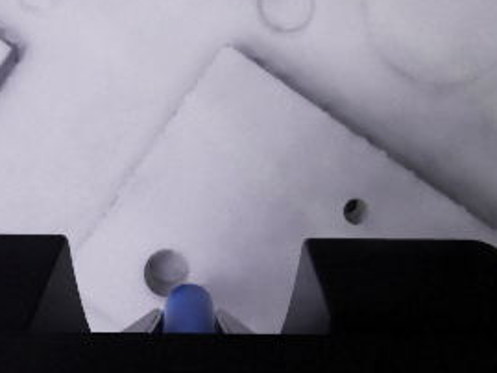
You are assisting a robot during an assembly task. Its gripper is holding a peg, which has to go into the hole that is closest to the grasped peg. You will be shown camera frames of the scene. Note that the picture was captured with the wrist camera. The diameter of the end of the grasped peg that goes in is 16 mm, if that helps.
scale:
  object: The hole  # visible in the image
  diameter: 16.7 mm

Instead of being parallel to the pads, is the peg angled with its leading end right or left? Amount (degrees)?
0.0 degrees
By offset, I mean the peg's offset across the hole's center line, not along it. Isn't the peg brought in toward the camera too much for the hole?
No
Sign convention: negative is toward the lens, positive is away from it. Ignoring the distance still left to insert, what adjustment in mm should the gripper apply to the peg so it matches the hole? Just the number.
-3
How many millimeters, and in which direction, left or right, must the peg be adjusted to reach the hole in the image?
9 mm, left
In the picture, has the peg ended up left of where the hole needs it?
No
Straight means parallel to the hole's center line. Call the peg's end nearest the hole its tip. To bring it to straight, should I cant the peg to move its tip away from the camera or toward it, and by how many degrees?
Tip toward the camera, 5.6°
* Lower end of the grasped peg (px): (189, 308)
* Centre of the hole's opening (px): (167, 273)
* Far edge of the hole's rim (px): (165, 297)
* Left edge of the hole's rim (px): (144, 271)
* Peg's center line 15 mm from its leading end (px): (188, 327)
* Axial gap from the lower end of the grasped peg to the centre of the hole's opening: 19 mm
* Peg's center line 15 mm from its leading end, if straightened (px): (187, 332)
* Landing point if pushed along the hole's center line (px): (190, 283)
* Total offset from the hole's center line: 9 mm
